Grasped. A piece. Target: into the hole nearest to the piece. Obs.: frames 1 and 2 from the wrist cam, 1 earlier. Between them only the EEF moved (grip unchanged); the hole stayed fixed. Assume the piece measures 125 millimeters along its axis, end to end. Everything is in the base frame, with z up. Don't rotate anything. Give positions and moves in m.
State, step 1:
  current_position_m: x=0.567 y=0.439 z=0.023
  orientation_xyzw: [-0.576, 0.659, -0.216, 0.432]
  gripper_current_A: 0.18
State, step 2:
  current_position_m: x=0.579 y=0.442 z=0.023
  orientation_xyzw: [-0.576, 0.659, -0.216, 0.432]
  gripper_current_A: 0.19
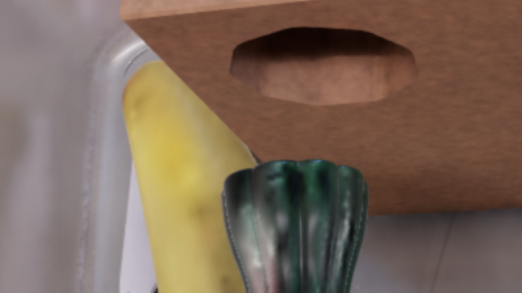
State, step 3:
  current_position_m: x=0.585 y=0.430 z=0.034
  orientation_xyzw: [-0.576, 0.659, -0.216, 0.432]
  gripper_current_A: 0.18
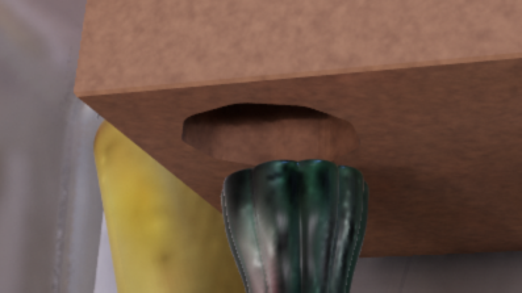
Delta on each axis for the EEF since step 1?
x=0.018 y=-0.009 z=0.011
